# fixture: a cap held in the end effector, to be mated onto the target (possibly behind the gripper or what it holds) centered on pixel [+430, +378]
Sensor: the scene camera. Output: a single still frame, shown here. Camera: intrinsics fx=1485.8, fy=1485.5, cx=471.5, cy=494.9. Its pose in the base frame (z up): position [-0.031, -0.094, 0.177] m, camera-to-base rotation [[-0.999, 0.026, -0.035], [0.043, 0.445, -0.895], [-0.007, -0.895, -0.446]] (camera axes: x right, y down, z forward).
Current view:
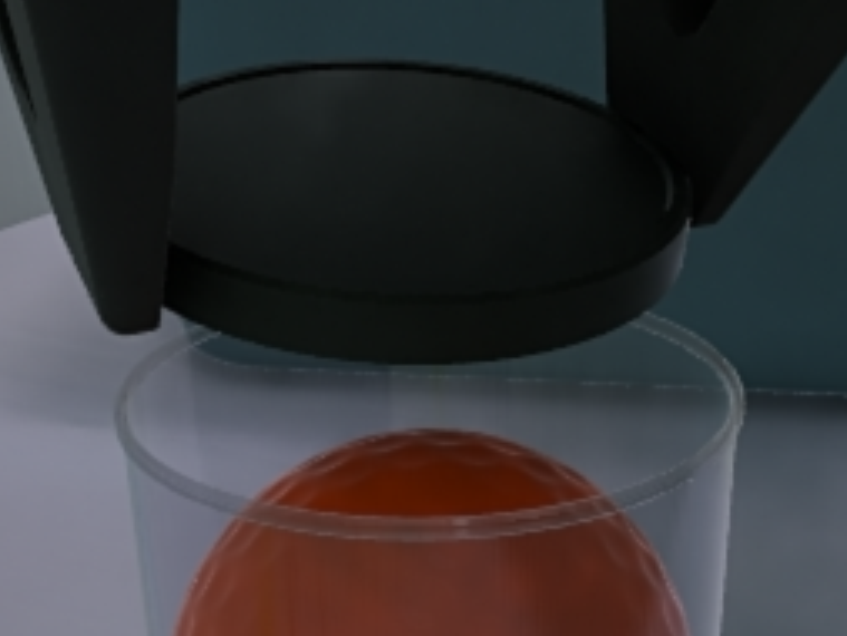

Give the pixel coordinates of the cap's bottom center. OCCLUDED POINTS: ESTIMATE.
(395, 217)
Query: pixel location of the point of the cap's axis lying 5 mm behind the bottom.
(397, 159)
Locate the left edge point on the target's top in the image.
(114, 386)
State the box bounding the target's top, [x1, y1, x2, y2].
[110, 281, 743, 522]
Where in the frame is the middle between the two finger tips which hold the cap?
(411, 236)
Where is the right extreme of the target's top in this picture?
(741, 371)
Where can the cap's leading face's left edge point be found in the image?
(101, 204)
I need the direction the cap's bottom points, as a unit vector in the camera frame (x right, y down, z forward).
[-0.07, 0.81, 0.58]
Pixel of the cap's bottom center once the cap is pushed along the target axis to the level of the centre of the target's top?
(397, 308)
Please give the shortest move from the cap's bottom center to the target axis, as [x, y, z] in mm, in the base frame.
[-2.4, 16.0, 0.0]
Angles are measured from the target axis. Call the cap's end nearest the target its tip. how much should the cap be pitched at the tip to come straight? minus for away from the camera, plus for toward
+9°
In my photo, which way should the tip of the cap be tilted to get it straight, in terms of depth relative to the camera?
Toward the camera
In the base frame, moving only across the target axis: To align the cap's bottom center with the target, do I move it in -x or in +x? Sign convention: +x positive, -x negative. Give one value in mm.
-2.4
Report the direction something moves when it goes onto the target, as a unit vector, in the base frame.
[0.00, 0.00, -1.00]
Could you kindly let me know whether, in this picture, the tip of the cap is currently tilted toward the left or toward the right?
The tip is tilted toward the left.
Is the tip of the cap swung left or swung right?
It's swung left.
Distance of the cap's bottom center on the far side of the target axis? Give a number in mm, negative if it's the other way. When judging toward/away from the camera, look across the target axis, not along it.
16.0
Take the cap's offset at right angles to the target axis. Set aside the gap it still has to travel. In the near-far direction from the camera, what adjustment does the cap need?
Move it nearer the camera.
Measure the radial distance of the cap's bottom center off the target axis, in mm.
16.1 mm
